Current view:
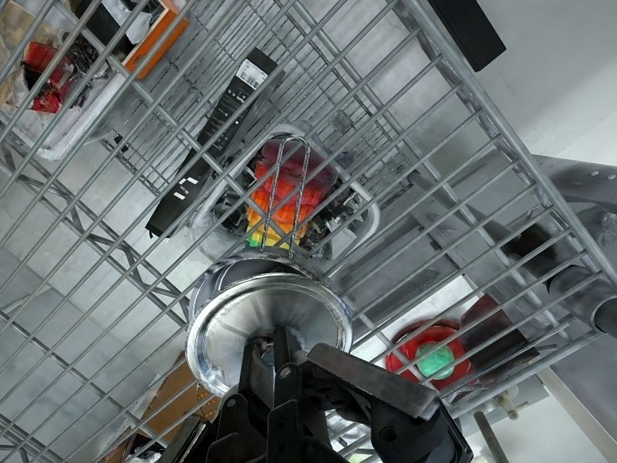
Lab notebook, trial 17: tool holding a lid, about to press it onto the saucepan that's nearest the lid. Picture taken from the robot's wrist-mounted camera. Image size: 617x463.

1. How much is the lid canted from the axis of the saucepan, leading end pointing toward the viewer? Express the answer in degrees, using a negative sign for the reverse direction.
0.9
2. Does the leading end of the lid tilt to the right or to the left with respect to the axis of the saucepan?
Left
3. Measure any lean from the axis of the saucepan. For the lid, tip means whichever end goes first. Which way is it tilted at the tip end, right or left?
left
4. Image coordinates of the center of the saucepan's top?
(261, 323)
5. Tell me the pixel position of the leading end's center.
(272, 344)
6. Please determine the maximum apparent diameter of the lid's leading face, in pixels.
170
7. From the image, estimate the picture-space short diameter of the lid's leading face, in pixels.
130
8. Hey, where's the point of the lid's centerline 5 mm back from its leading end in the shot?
(273, 350)
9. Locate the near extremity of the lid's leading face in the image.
(296, 273)
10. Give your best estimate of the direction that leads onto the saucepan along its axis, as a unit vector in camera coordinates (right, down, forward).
[0.07, -0.31, 0.95]
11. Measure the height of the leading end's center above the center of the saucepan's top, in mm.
19.0
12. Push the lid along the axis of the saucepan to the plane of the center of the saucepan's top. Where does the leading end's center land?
(278, 325)
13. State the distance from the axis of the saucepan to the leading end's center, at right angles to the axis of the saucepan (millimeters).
10.7
